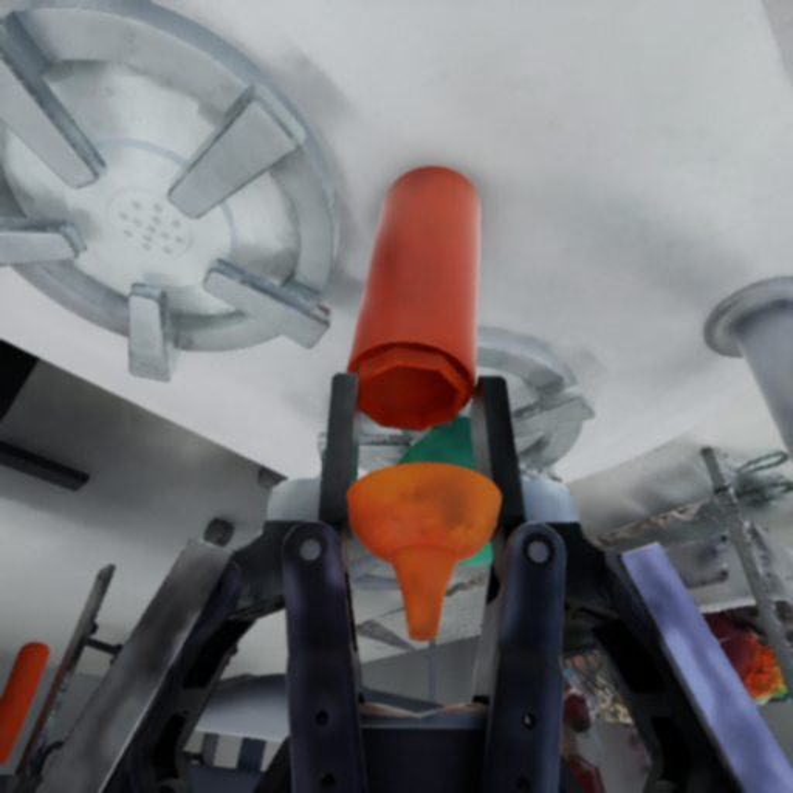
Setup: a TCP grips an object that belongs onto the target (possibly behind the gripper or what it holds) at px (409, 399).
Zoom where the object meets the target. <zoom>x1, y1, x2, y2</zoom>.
<zoom>160, 270, 620, 730</zoom>
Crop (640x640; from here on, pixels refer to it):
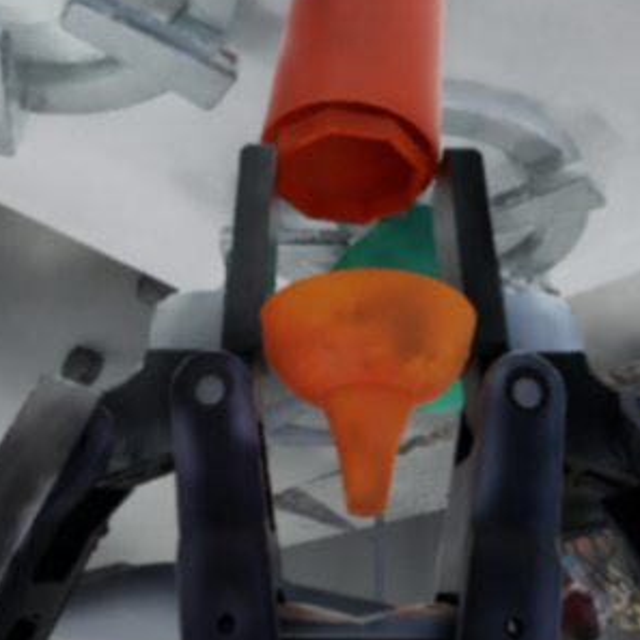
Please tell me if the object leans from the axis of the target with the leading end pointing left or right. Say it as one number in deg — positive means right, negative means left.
-3.1
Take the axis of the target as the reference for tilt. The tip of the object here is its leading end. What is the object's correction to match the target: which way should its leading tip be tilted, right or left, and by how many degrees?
Right, 3.1 degrees
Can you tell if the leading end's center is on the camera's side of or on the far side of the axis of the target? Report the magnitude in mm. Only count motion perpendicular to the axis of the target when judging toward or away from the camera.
far side, 1 mm
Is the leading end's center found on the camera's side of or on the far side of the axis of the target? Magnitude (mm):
far side, 1 mm
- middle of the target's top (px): [347, 180]
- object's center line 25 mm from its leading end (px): [374, 481]
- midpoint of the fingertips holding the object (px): [359, 169]
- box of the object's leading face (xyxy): [257, 265, 475, 369]
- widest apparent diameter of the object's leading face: 217 px
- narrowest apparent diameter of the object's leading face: 104 px
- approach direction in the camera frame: [0.04, -0.78, 0.63]
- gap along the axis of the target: 29 mm
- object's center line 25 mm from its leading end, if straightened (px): [364, 482]
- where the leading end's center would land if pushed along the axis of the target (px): [367, 185]
